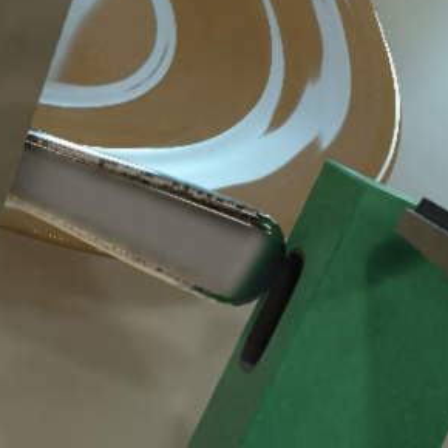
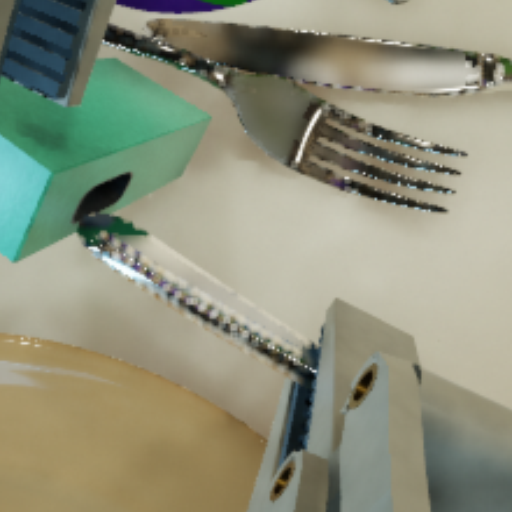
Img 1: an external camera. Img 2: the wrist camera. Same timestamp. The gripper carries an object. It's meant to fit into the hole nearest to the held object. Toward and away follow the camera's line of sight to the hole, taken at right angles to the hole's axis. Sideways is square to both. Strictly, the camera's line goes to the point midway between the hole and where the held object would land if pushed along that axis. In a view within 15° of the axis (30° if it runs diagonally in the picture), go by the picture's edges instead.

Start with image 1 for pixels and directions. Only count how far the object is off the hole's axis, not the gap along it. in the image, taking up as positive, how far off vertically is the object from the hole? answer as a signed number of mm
+7 mm
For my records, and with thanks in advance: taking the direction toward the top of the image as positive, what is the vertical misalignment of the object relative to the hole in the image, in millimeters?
+7 mm
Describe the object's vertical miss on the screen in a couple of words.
Too far up
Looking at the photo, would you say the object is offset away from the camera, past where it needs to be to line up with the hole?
Yes
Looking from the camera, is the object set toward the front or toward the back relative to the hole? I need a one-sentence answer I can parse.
It is set toward the back.
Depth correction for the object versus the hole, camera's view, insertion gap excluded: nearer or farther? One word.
nearer
